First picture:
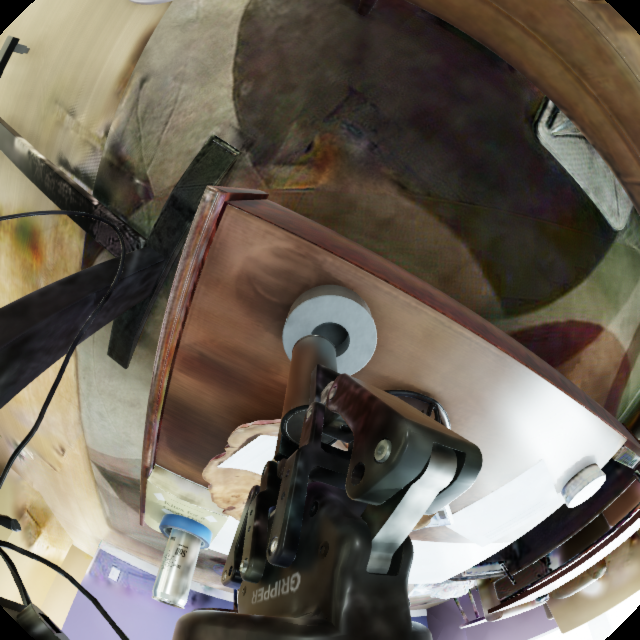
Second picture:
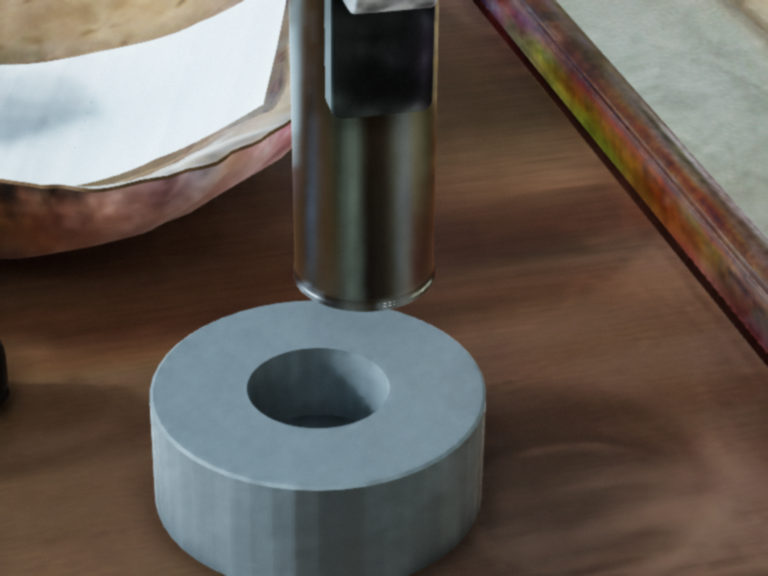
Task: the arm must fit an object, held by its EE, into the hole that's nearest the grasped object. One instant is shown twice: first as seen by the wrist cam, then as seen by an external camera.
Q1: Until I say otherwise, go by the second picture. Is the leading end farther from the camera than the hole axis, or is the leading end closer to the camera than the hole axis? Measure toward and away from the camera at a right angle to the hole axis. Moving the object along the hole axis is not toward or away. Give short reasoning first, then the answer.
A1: The second picture: leading end at (364, 272), hole at (318, 386)
The first picture: leading end at (314, 354), hole at (329, 340)
Let g be the gap along the axis, d the offset away from the second picture's camera, and s the offset to the right in the second picture
s ≈ 10.6 mm
In the second picture it looks 26.2 mm out along the axis: 0.83 g + 0.56 d - 0.01 s = 26.2
In the first picture it looks -11.4 mm across the axis (right is positive): -0.68 d - 0.73 s = -11.4
Solving: g = 28.1 mm, d = 5.4 mm
Final answer: Farther
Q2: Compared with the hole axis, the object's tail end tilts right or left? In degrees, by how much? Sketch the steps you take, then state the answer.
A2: Leading end at (364, 272)
30 mm back along its center line: (363, 159)
If it were straight, that would be at (365, 157)
The difference has a component of 1.3 px left
At about 4.49 px/mm, that's 1.3 / 4.49 = 0.3 mm
Its tail end leans asin(0.3 / 30) = 1° that way, so its leading end points right
Final answer: 1° left
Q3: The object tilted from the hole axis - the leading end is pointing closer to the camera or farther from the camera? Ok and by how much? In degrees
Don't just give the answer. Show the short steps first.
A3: Leading end at (364, 272)
30 mm back along its center line: (363, 159)
If it were straight, that would be at (365, 157)
The difference has a component of 2.2 px closer to the camera
At about 2.1 px/mm, that's 2.2 / 2.1 = 1.0 mm
Its tail end leans asin(1.0 / 30) = 2° that way, so its leading end points farther from the camera
Final answer: 2° farther
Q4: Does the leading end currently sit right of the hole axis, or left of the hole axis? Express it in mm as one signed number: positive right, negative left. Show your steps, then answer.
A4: Leading end at (364, 272), hole at (318, 386)
Gap along the axis ≈ 28.2 mm
Pushed straight in, it lands at (363, 374)
Its miss has a component of 44.9 px right
Scale that way ≈ 4.23 px/mm
Offset = 44.9 / 4.23 = 10.6 mm
Final answer: 10.6
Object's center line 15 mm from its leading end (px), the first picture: (313, 364)
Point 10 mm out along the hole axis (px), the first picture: (329, 346)
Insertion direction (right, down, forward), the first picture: [0.03, -0.40, 0.92]
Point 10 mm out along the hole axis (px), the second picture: (318, 351)
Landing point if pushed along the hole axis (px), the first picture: (315, 337)
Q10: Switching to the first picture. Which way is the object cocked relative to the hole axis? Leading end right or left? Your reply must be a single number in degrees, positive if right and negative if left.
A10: -2
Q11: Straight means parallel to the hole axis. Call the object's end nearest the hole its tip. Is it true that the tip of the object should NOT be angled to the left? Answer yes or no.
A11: yes
